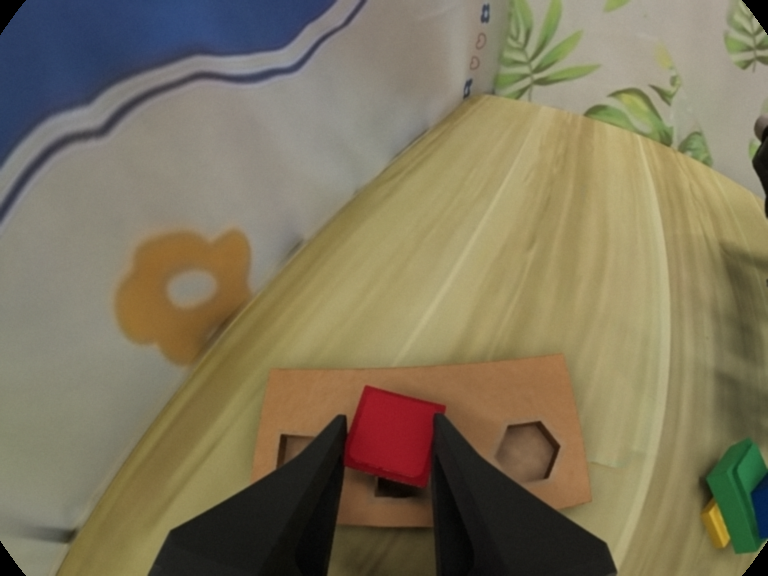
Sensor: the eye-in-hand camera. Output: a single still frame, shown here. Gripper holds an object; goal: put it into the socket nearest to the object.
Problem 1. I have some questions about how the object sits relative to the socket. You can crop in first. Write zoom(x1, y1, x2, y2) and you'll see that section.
zoom(310, 340, 490, 520)
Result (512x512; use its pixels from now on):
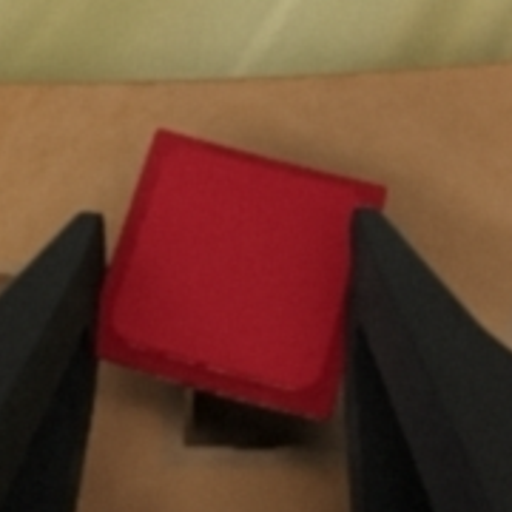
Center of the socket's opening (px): x=290, y=347
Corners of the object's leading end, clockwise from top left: x=160, y=147, x=376, y=203, x=321, y=420, x=89, y=356
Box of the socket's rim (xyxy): [183, 246, 398, 446]
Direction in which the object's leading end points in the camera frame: [0.00, 0.59, 0.81]
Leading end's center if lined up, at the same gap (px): x=279, y=322
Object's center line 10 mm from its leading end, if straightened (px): x=228, y=266
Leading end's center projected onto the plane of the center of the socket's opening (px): x=254, y=314

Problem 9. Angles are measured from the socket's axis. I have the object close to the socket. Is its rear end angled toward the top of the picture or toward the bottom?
Bottom

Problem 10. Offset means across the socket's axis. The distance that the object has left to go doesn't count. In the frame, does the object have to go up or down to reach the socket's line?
It has to go down in the frame.

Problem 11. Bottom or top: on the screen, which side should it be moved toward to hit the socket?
bottom

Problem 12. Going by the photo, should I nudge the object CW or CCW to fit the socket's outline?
Nudge it 15° CCW.

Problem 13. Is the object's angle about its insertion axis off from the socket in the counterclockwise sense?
No.

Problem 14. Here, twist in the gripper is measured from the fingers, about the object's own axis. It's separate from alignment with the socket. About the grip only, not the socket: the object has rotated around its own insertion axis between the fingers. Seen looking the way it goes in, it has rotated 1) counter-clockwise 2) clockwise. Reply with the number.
2

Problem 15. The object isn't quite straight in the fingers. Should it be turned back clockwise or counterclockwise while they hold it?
It should be turned back counterclockwise, 13 degrees.

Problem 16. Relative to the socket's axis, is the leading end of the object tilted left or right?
Left

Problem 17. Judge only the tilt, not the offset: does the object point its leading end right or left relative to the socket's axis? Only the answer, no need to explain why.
Left
